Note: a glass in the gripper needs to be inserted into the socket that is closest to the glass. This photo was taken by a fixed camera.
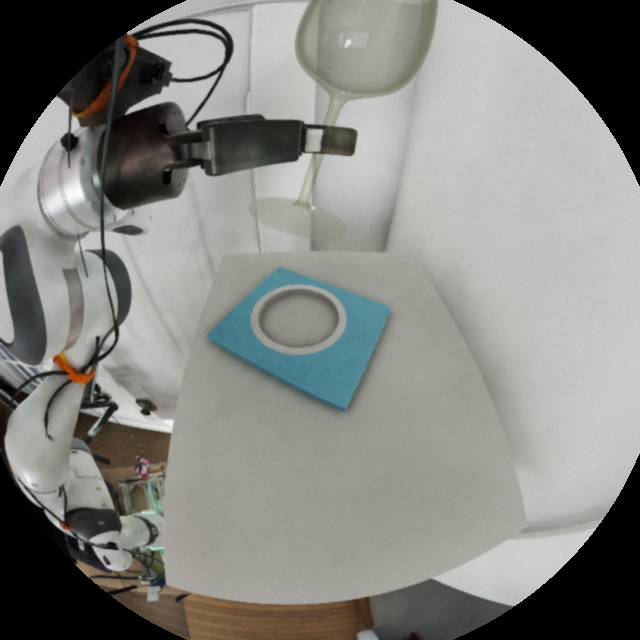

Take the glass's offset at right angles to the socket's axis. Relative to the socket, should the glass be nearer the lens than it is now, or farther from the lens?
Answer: Nearer
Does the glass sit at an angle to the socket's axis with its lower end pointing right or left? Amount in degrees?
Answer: 14.8° left
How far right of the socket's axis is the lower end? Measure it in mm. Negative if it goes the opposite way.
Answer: 0.5
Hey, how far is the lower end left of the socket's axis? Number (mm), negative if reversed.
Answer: -0.5
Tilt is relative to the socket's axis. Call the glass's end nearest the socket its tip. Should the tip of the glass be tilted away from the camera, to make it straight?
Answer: Yes
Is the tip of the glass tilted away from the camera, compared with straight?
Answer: No
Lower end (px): (298, 216)
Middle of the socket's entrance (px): (298, 314)
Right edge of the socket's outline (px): (338, 314)
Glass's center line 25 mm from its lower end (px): (307, 189)
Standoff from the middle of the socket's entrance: 104.7 mm
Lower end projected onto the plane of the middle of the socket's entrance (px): (298, 307)
